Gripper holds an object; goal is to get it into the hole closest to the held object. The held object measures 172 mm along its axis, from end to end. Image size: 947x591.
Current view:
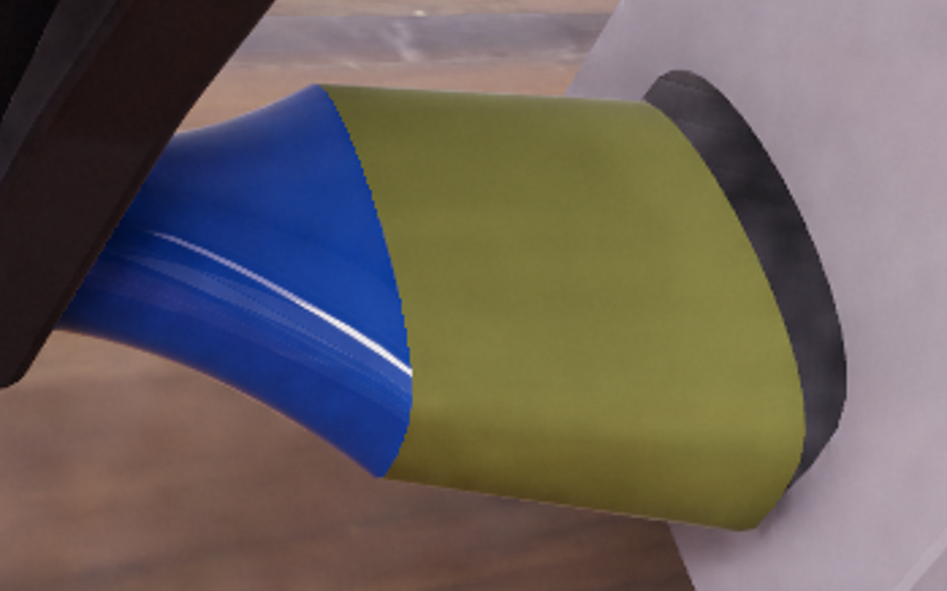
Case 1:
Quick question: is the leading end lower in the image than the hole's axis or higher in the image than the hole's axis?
Lower
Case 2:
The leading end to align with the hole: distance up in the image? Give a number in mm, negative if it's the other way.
4.0
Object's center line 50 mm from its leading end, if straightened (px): (234, 219)
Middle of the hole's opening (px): (713, 268)
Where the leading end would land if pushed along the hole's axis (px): (702, 303)
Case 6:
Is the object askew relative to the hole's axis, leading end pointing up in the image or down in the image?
Up
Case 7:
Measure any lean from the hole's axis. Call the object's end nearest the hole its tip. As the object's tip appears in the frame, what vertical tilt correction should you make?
Tip tilted down
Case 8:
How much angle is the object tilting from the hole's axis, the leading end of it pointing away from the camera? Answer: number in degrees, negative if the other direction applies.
-3
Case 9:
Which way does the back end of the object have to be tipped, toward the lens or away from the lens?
Toward the lens
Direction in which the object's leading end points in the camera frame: [0.85, 0.09, 0.52]
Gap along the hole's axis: 2.9 mm
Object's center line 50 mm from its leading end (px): (216, 277)
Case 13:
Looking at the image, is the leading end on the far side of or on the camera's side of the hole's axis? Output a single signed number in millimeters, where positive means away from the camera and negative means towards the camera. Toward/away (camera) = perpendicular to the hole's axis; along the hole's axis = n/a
0.8
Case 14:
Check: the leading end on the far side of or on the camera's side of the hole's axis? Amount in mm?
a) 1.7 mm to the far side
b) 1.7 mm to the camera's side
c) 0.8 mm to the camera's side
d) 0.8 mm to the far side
d
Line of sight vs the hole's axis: 53°
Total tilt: 7°
